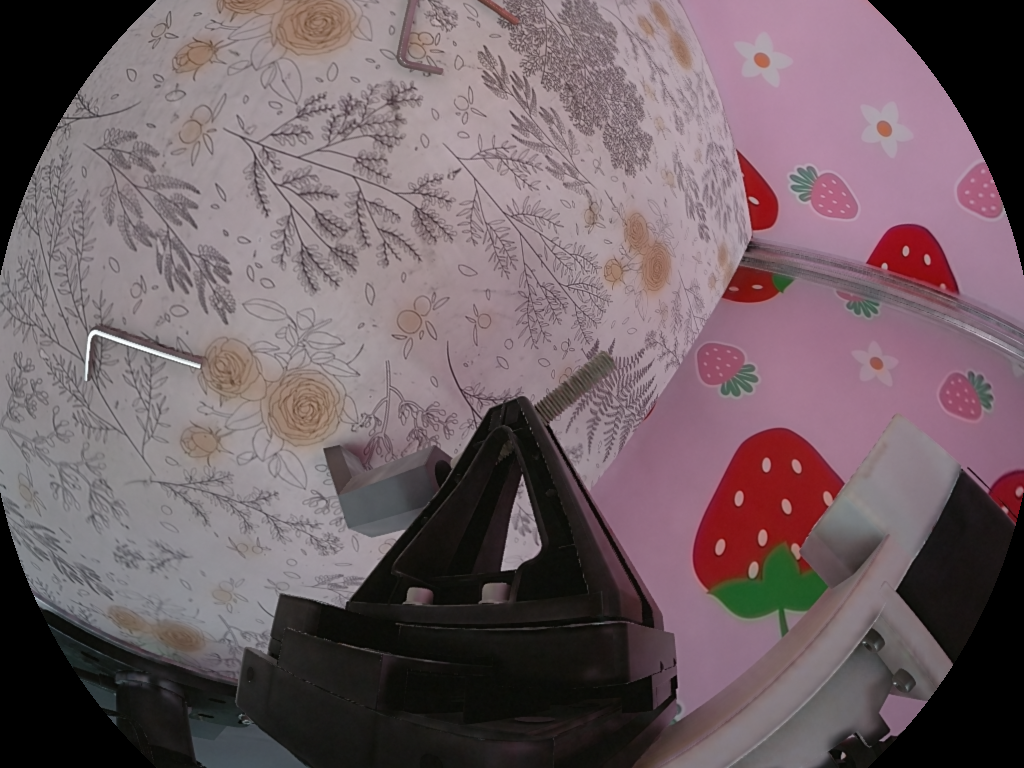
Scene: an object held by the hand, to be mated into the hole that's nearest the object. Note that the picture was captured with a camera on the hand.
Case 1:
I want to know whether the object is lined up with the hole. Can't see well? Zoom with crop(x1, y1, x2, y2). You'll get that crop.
crop(370, 380, 600, 610)
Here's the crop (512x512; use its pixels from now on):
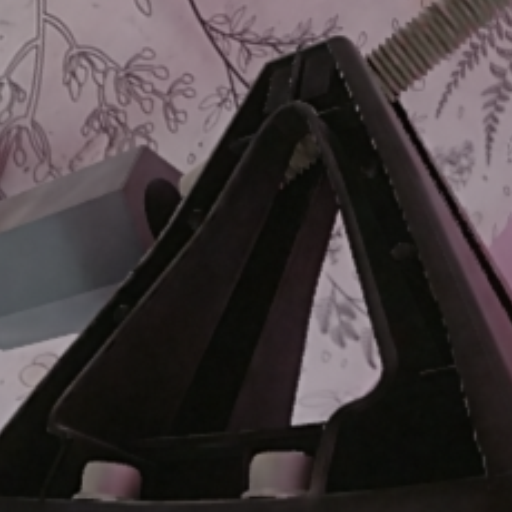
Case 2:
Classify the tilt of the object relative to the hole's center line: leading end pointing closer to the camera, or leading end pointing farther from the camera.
Closer
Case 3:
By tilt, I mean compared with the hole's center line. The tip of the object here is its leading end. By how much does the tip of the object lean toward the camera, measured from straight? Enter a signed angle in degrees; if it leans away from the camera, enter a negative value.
8°
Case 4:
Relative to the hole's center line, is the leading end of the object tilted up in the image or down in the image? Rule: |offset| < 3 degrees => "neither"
Down
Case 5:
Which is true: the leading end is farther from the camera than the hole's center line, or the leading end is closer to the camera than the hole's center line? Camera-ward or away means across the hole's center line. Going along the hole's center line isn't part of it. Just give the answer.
Closer
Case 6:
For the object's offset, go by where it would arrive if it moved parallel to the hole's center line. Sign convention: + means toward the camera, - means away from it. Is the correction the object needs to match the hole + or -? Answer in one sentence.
The correction is -.
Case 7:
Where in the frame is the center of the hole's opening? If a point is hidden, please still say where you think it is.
[171, 220]
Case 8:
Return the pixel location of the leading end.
[205, 213]
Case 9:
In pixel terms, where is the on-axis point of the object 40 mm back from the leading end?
[415, 49]
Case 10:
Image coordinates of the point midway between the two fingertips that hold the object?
[327, 76]
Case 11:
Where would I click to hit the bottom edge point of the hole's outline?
[187, 264]
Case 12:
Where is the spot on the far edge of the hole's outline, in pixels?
[191, 214]
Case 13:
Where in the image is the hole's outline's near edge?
[149, 228]
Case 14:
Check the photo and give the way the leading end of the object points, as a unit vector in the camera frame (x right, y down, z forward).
[-0.78, 0.63, 0.03]
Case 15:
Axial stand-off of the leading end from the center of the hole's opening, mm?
10.7 mm
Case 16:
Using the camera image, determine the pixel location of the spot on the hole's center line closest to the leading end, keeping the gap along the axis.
[225, 201]
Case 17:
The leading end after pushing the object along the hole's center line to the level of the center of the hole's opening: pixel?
[148, 233]
